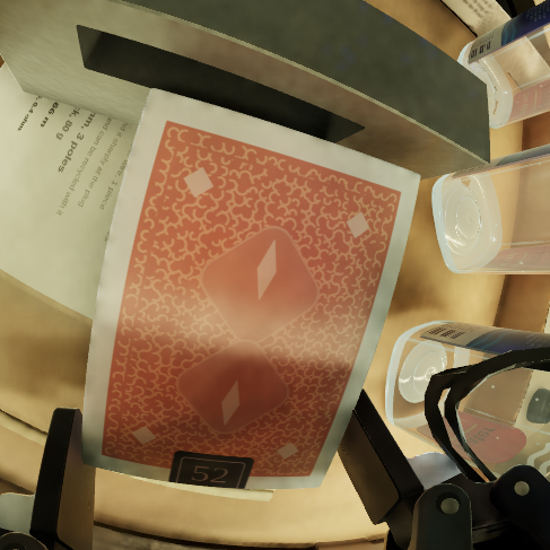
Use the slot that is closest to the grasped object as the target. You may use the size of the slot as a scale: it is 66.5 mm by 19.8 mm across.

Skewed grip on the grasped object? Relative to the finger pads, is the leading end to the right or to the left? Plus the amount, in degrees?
16 deg right
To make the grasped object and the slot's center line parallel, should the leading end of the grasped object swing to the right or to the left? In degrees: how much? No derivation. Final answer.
1 deg left
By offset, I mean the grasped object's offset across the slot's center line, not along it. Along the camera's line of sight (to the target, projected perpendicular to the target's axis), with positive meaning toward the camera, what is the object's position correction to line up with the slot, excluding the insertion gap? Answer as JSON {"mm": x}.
{"mm": 6.0}
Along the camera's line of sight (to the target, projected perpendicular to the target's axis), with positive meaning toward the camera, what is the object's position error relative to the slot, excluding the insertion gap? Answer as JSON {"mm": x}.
{"mm": -6.0}
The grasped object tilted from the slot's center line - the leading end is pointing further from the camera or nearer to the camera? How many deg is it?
9 deg nearer
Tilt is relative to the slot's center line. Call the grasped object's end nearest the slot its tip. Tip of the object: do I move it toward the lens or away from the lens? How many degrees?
Away from the lens, 9°
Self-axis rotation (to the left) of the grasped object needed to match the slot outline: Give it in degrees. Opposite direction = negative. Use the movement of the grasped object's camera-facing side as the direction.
-6
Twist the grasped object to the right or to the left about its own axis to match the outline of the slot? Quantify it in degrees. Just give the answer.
6 deg right
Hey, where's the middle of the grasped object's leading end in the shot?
(289, 138)
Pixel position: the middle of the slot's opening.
(218, 91)
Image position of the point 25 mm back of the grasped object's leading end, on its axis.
(262, 241)
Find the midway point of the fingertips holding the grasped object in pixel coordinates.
(210, 407)
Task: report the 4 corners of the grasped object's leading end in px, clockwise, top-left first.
(150, 85), (422, 174), (382, 177), (156, 107)
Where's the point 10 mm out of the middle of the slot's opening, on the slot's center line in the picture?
(206, 131)
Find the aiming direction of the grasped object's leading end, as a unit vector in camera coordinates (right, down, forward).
[0.25, -0.96, 0.08]
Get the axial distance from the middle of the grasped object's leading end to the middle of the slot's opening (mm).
4.4
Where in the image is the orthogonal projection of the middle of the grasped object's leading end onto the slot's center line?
(213, 108)
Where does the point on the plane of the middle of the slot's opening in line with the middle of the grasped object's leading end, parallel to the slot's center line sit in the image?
(292, 121)
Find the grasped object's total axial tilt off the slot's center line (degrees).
9
